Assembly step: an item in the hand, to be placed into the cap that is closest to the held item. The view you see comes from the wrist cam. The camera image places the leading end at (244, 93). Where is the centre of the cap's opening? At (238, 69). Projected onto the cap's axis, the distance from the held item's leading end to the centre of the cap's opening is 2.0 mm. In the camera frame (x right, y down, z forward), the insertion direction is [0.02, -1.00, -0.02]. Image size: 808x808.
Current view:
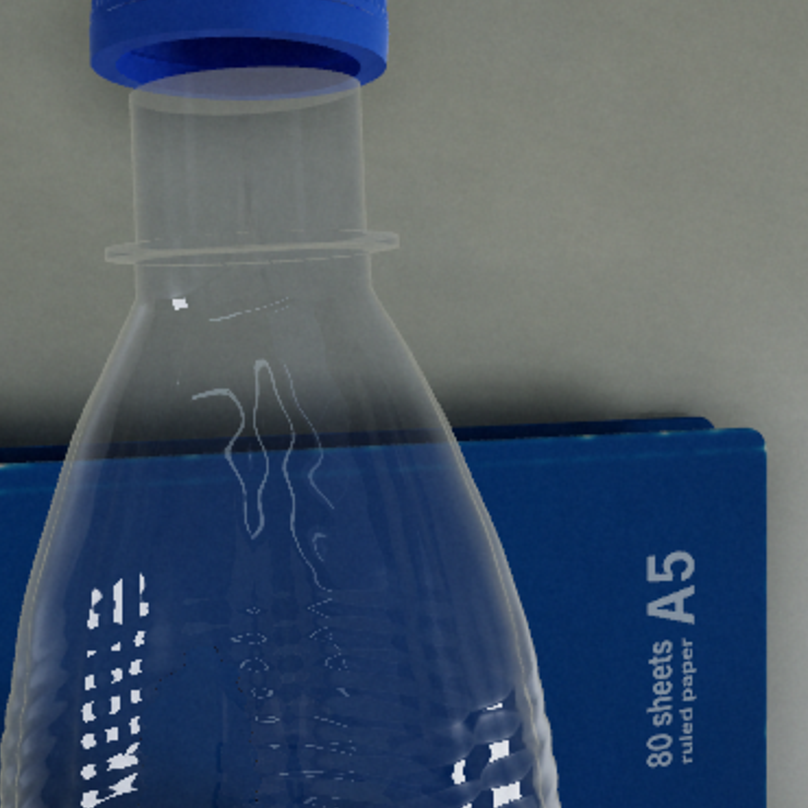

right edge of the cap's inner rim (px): (361, 70)
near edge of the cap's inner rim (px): (238, 36)
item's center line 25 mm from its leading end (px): (254, 322)
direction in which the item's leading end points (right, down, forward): [-0.05, -1.00, -0.03]
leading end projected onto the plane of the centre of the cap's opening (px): (244, 74)
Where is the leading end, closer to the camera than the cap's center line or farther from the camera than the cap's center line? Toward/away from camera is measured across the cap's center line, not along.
farther
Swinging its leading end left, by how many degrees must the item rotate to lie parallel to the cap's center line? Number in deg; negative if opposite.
-4
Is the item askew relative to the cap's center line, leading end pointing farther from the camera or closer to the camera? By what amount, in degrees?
1 degree closer
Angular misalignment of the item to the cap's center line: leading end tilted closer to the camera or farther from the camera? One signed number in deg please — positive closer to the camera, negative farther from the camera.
1
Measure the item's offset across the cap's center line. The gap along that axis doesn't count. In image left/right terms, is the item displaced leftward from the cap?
No
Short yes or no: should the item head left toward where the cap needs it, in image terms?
Yes
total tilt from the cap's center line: 4 degrees
